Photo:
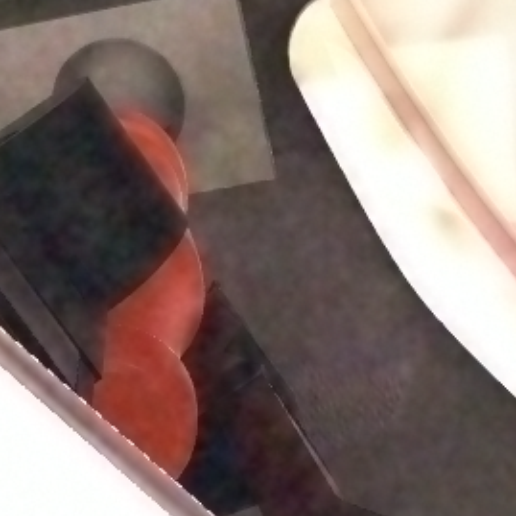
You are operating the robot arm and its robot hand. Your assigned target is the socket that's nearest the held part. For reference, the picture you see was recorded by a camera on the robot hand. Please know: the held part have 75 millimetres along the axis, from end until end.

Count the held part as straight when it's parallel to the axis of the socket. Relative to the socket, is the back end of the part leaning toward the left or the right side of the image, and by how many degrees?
Toward the right side, 3 degrees
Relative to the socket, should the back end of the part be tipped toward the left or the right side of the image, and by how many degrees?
Toward the left side, 3 degrees
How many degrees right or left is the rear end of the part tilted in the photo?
3° right.
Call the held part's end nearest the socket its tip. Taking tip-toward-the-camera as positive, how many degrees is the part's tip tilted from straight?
-5 degrees
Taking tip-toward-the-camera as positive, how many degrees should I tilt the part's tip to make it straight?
5 degrees
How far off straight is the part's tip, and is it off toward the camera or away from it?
5°, away from the camera
